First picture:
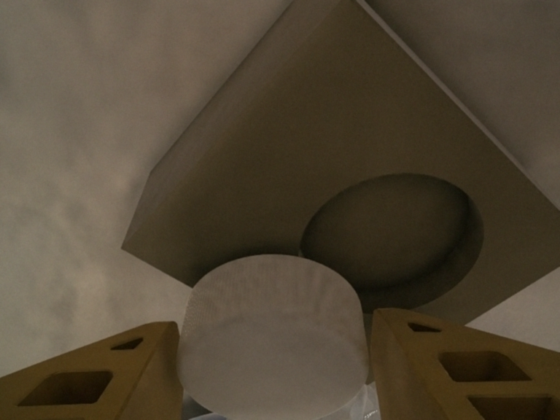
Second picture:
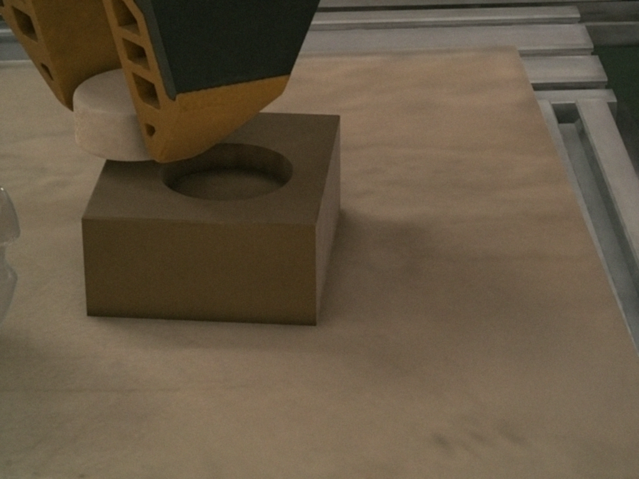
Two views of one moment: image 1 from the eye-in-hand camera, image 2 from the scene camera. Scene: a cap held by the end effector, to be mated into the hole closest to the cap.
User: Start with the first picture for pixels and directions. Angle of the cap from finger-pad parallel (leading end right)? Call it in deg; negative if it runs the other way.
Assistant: 2

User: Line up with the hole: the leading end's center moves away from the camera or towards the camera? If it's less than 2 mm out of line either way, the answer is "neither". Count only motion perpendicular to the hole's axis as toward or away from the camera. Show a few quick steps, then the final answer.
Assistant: The first picture: leading end at (273, 318), hole at (390, 251)
The second picture: leading end at (140, 134), hole at (226, 171)
Let g be the gap along the axis, d the offset away from the first picture's camera, and s the offset to the right in the first picture
s ≈ -25.4 mm
In the first picture it looks 6.3 mm out along the axis: 0.68 g + 0.72 d + 0.14 s = 6.3
In the second picture it looks 10.7 mm out along the axis: 0.9 g - 0.29 d - 0.31 s = 10.7
Solving: g = 5.8 mm, d = 8.2 mm
So: Towards

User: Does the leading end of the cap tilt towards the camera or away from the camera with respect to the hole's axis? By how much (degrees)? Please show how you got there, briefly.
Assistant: Leading end at (273, 318)
10 mm back along its center line: (272, 360)
If it were straight, that would be at (274, 359)
The difference has a component of 0.4 px away from the camera
At about 3.38 px/mm, that's 0.4 / 3.38 = 0.1 mm
Its tail end leans asin(0.1 / 10) = 1° that way, so its leading end points towards the camera
So: Towards, 1°

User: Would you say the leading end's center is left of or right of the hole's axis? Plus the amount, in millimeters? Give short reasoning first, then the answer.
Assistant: Leading end at (273, 318), hole at (390, 251)
Gap along the axis ≈ 5.8 mm
Pushed straight in, it lands at (273, 297)
Its miss has a component of 122.7 px left
Scale that way ≈ 4.83 px/mm
Offset = 122.7 / 4.83 = 25.4 mm
So: Left, 25.4 mm

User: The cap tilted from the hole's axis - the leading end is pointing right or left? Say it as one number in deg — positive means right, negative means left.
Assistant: 2

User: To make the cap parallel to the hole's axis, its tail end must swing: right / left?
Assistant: Right
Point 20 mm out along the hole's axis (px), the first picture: (416, 331)
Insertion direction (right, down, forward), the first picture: [-0.03, -0.58, 0.81]
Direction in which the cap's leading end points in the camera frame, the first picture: [0.00, -0.60, 0.80]
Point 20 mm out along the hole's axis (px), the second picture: (224, 104)
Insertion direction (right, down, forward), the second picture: [0.00, 0.89, 0.46]
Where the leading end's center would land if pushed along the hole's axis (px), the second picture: (141, 153)
